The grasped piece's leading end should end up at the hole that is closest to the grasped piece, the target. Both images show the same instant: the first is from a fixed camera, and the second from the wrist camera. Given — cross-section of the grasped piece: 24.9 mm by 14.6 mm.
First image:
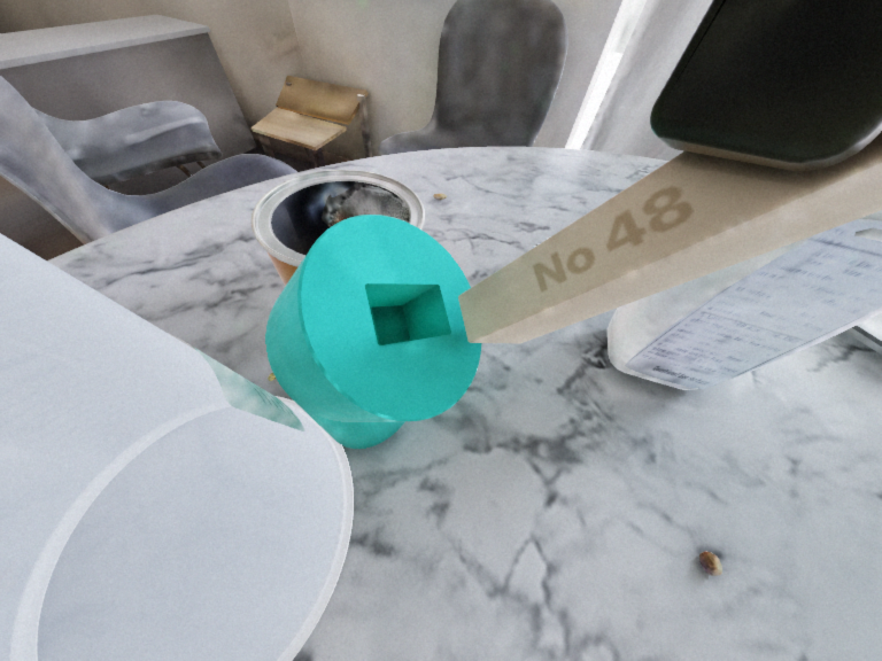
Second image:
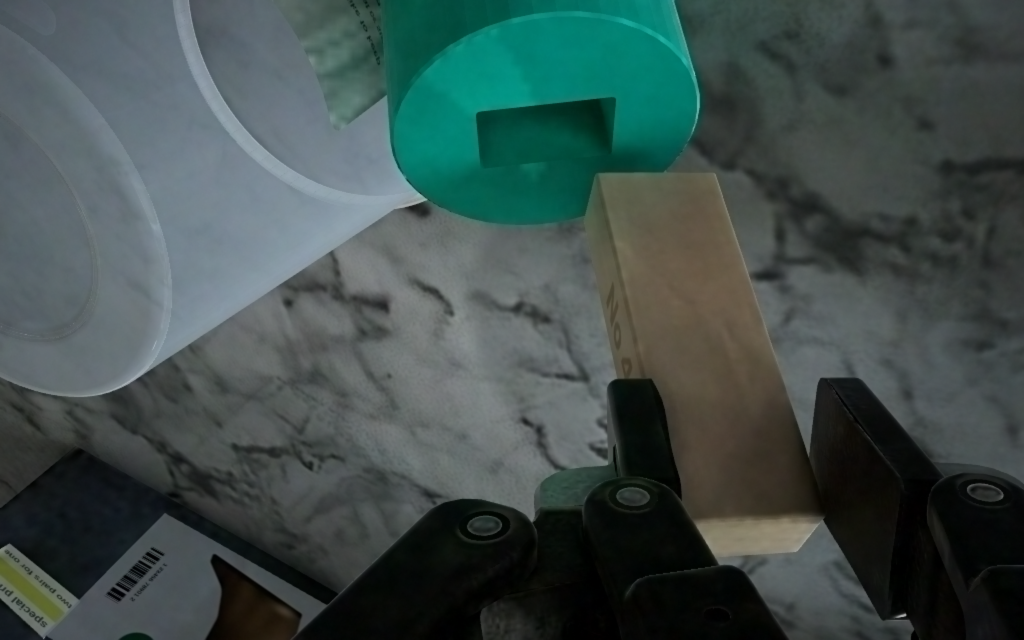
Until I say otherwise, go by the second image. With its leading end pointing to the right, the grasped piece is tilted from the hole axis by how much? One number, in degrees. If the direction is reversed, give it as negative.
-1
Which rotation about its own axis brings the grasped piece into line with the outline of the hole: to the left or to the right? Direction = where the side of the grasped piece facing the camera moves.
Left
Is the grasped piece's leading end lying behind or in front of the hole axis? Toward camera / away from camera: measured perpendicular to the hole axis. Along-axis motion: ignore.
Behind
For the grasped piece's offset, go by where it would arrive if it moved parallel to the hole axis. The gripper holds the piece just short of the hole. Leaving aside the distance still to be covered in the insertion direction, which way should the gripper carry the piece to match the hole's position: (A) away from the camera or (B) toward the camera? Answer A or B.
B
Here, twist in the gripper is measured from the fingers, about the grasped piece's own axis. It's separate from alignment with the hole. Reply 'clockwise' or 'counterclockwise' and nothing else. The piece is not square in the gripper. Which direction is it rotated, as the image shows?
clockwise
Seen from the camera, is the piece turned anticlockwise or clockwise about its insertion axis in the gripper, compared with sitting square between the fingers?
Clockwise
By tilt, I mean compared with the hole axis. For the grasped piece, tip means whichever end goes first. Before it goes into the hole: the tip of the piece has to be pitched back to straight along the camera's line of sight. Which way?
Toward the lens
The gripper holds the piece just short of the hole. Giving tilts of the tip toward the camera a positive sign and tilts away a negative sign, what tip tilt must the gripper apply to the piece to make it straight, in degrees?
+5°
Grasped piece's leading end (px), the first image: [490, 321]
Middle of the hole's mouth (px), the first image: [412, 311]
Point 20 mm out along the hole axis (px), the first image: [458, 287]
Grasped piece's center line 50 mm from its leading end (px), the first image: [692, 224]
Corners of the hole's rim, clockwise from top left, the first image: [364, 283], [439, 284], [452, 334], [378, 346]
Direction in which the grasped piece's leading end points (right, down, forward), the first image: [-0.62, 0.34, 0.71]
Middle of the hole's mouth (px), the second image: [546, 133]
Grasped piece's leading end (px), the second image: [647, 196]
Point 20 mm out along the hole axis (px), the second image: [560, 212]
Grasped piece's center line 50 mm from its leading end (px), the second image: [703, 403]
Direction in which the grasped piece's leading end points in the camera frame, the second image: [-0.12, -0.80, 0.59]
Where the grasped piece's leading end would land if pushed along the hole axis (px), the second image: [637, 150]
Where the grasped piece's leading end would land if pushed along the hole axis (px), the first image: [462, 331]
